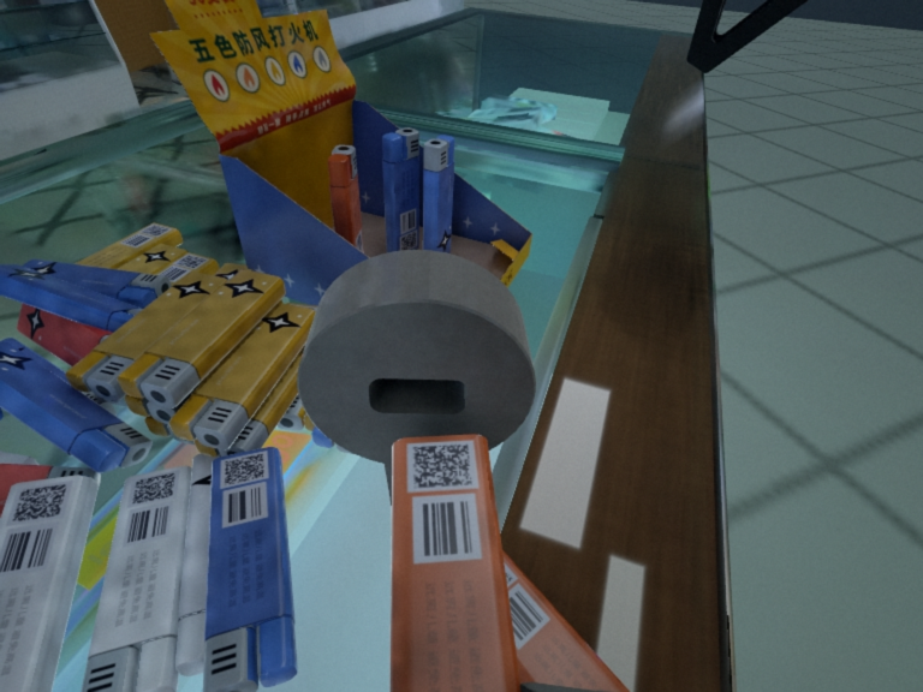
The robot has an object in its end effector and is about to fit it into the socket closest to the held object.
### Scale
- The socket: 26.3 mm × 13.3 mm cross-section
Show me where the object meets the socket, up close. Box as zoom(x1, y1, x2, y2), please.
zoom(240, 252, 680, 692)
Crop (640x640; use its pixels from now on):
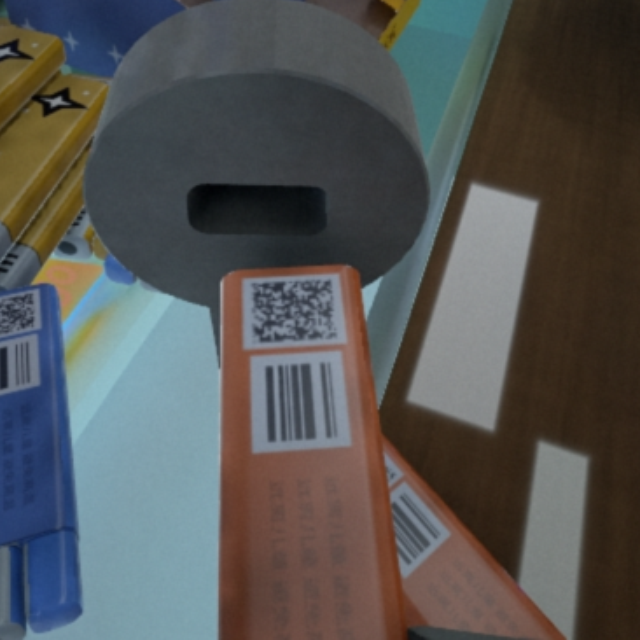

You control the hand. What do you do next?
Swing the object's rear end 3° left and 7° to the near side, pivoting on its leading end. Twist it 2° clockwise, as seen from its rear end. Shift the object 6.1 mm left and 8.5 mm to the near side. Then push it straight in.

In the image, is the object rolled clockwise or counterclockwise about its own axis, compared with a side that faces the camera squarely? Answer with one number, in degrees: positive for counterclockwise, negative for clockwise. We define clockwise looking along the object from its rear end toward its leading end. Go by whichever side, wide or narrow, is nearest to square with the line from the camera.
-2

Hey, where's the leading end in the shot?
(290, 283)

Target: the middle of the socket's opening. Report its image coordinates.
(258, 210)

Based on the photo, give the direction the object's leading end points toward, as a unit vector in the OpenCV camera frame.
[-0.08, -0.73, 0.68]

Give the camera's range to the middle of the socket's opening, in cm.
13.8 cm

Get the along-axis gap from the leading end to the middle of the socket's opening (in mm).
10.2 mm

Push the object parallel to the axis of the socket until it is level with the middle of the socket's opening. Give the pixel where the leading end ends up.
(290, 241)
